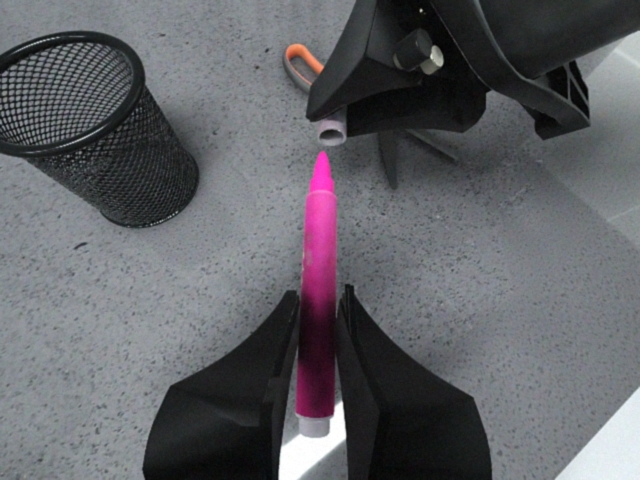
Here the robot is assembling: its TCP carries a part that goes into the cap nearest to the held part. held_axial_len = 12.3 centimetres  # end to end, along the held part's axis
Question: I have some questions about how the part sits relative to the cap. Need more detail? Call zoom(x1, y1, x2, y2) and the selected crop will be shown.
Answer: zoom(260, 110, 370, 220)
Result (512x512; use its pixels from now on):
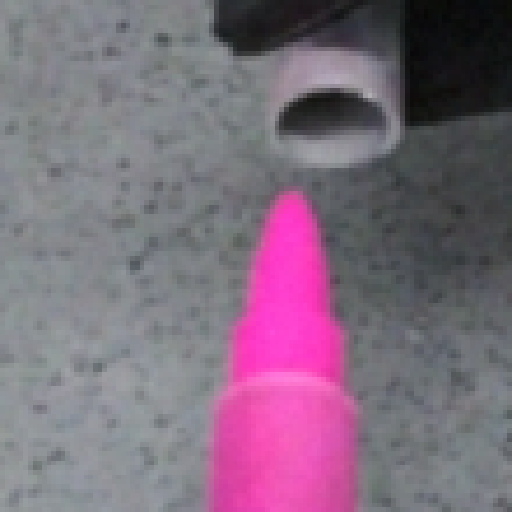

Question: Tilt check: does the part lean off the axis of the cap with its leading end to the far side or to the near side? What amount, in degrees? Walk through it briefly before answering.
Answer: If it were straight, the part would be seen about 54° from end-on
It's seen about 56° from end-on
Its tail end leans 56 - 54 = 2° to the far side, so its leading end points to the near side
So: Near side, 2°
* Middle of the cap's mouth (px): [332, 128]
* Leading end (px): [292, 195]
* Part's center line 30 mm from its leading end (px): [284, 450]
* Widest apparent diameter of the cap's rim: 112 px
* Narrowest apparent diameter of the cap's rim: 74 px
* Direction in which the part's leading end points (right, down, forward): [0.03, -0.95, 0.31]
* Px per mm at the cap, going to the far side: 5.9
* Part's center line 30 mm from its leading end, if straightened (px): [285, 447]
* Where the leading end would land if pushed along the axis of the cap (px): [294, 122]
